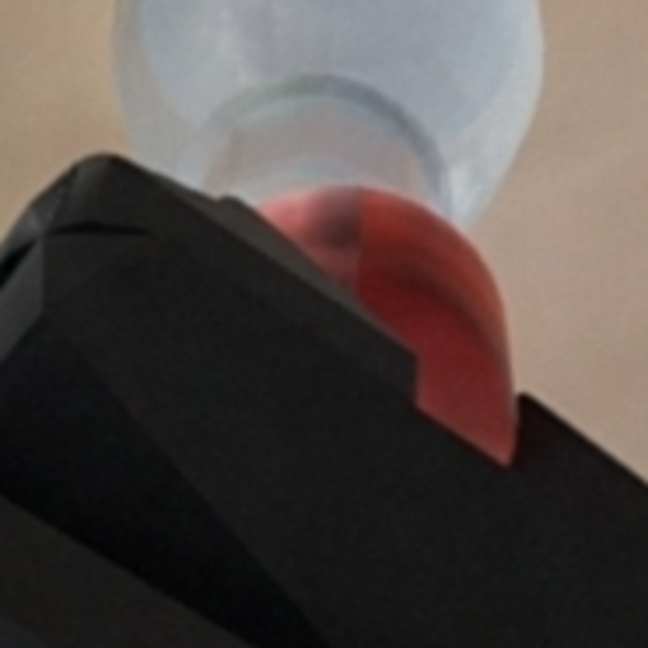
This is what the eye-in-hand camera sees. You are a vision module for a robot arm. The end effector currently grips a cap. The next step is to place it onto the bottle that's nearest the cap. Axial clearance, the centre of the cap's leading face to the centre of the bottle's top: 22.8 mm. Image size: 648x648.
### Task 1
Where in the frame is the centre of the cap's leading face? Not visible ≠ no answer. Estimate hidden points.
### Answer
(340, 343)
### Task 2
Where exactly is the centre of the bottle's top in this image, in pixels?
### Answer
(306, 265)
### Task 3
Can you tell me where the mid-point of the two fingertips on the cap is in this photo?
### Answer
(345, 352)
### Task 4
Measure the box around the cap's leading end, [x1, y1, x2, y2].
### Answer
[173, 186, 507, 486]
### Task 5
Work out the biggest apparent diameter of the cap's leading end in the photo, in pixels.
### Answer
334 px
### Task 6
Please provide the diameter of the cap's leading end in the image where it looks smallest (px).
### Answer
298 px
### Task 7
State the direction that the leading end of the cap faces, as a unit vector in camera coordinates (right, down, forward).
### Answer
[0.02, -0.54, 0.84]
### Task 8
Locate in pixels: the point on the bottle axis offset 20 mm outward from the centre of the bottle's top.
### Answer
(299, 359)
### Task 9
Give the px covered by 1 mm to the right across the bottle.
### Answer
9.4
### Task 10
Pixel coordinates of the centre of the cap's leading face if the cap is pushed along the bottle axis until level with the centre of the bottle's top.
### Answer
(344, 236)
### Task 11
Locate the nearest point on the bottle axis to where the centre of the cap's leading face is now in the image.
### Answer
(298, 374)
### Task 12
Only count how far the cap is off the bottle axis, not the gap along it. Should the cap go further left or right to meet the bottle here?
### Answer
left
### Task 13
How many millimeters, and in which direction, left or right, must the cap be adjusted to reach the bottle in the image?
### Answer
3.8 mm, left
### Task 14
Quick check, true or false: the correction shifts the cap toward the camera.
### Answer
False
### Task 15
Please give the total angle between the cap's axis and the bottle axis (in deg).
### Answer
0°
